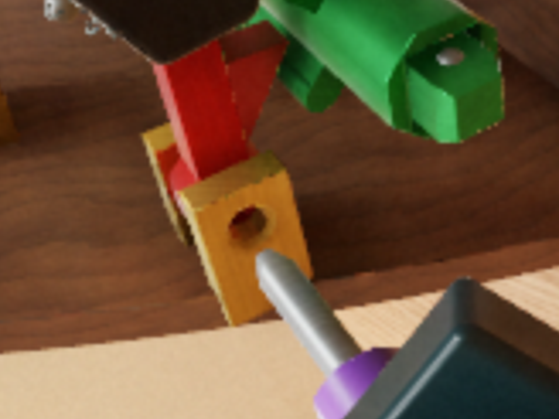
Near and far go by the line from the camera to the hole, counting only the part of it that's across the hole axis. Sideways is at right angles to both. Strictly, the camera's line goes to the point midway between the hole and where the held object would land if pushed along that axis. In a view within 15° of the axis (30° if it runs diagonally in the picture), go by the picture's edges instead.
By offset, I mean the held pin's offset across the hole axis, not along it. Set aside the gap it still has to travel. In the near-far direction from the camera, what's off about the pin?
It's too near the camera.
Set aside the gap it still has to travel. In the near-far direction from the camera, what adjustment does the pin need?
Move it farther from the camera.
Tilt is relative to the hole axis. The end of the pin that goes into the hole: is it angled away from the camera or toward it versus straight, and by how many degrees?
Toward the camera, 7.2°
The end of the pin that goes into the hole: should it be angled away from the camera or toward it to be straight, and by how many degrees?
Away from the camera, 7.2°
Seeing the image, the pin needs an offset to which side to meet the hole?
The right
